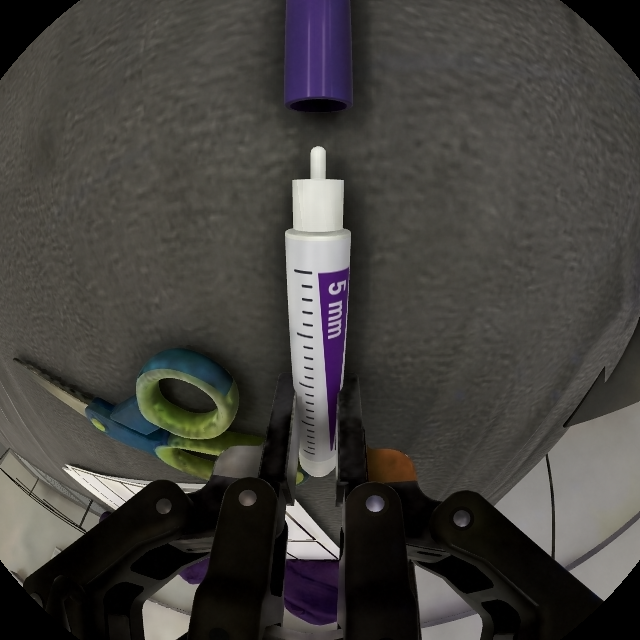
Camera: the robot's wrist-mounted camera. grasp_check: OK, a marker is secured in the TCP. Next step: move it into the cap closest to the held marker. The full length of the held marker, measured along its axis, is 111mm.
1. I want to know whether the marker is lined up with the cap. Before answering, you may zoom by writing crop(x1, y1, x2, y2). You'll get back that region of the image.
crop(180, 80, 450, 350)
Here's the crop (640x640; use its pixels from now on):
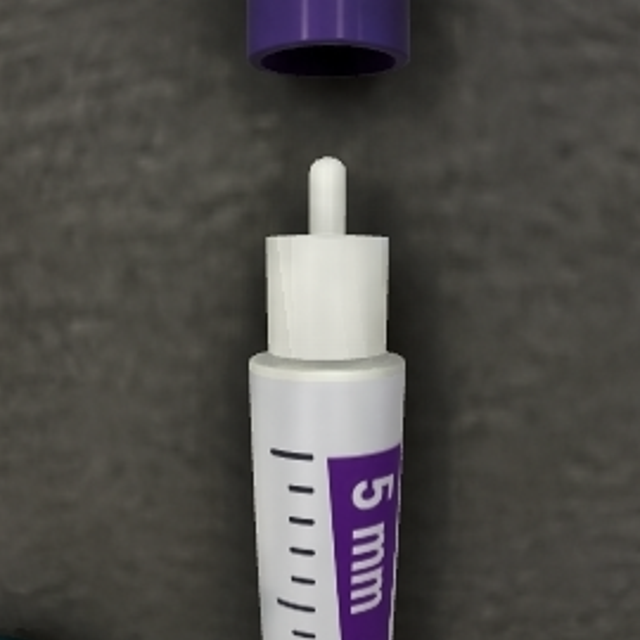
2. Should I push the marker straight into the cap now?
Not yet. Swing the marker's tail end 2.0 deg to the far side, pivoting on its leading end. Shift the marker 1.5 mm to the far side. Then slide it straight in.
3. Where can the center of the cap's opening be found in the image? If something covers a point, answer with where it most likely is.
[328, 61]
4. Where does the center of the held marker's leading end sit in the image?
[327, 157]
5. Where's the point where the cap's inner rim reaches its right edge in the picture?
[396, 63]
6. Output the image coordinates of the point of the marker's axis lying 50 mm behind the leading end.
[327, 624]
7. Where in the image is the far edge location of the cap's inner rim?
[328, 76]
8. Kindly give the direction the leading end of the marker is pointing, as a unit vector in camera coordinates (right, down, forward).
[0.00, -0.88, -0.47]
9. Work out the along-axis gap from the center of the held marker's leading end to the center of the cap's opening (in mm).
10.0 mm
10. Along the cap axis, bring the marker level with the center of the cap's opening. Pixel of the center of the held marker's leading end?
[327, 58]
